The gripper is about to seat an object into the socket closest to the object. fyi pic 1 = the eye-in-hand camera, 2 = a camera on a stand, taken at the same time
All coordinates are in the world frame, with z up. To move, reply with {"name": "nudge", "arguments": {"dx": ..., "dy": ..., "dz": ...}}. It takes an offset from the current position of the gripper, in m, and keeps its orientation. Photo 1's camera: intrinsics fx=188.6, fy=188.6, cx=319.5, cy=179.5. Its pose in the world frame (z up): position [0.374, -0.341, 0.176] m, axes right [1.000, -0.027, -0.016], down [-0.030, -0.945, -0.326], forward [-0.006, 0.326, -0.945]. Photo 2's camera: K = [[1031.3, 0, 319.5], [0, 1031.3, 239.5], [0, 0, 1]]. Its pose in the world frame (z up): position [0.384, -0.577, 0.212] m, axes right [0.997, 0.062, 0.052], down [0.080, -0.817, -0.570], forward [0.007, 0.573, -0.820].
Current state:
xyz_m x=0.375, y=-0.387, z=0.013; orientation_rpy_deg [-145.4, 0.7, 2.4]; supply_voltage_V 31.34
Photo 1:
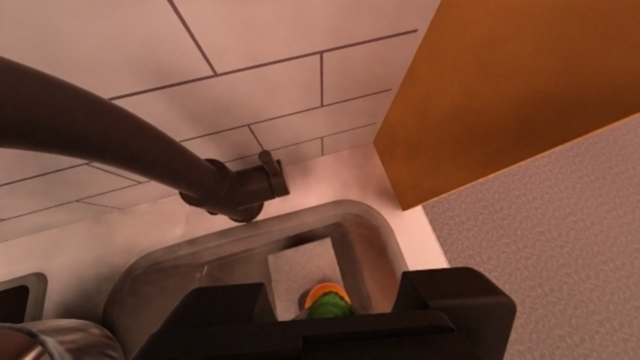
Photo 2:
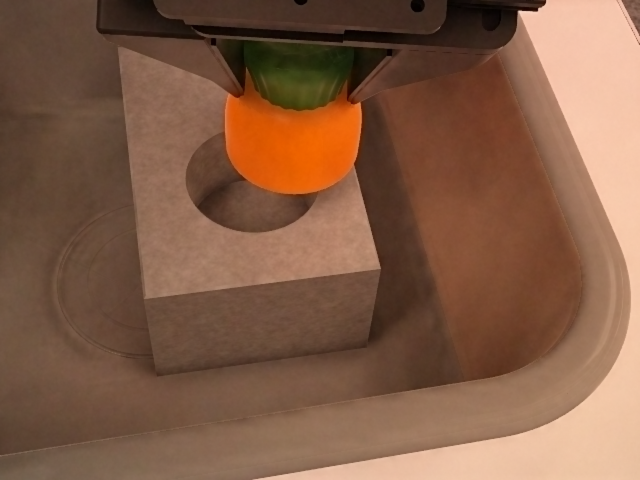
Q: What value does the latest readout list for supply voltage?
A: 31.34 V
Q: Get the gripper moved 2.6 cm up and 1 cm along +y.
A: {"name": "nudge", "arguments": {"dx": 0.000, "dy": 0.010, "dz": 0.026}}
